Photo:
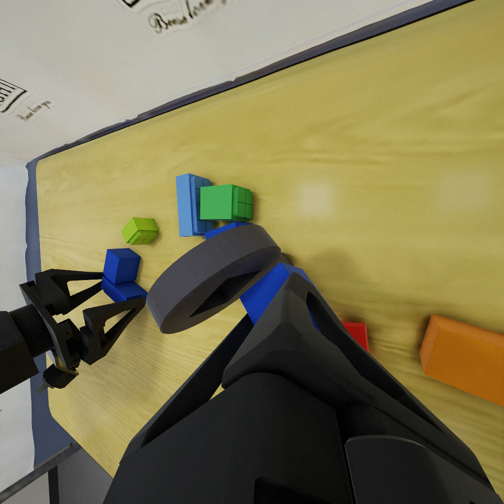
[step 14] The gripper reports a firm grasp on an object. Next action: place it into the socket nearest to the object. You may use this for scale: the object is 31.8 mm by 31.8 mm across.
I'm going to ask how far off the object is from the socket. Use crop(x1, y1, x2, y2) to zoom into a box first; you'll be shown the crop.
crop(160, 110, 390, 340)
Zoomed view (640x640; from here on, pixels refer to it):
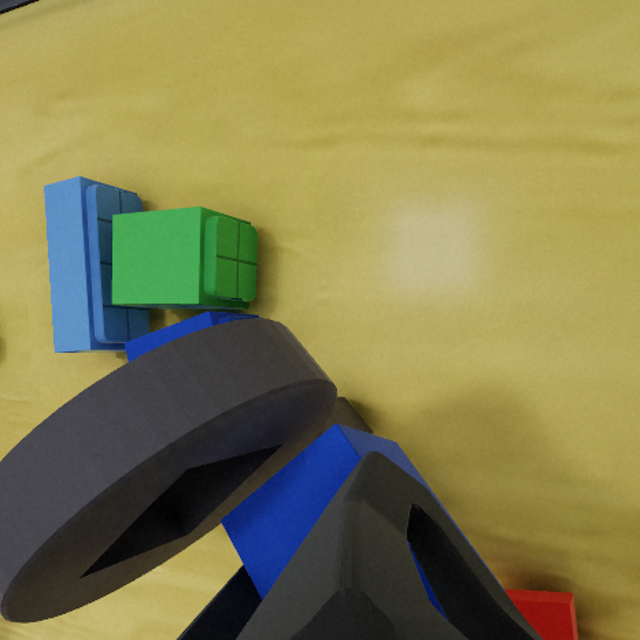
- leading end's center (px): (313, 478)
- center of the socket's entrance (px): (186, 507)
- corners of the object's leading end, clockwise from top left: (219, 520), (335, 422), (396, 441), (295, 522)
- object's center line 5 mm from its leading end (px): (325, 498)
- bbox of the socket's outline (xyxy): [78, 443, 283, 578]
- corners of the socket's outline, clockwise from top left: (184, 469), (283, 443), (188, 534), (78, 578)
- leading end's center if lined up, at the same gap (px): (216, 550)
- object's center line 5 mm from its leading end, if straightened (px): (327, 497)
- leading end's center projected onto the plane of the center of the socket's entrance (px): (282, 438)

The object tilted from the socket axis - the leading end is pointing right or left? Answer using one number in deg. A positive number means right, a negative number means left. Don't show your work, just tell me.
6

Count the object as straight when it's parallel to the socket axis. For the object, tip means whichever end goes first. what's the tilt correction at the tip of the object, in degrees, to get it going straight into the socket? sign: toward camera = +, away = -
+10°

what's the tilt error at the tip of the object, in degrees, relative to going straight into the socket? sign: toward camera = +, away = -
-10°

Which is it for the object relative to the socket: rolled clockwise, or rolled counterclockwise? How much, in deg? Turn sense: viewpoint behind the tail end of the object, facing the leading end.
clockwise, 7°

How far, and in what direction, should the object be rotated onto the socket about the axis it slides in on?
7 degrees counterclockwise
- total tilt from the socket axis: 11°
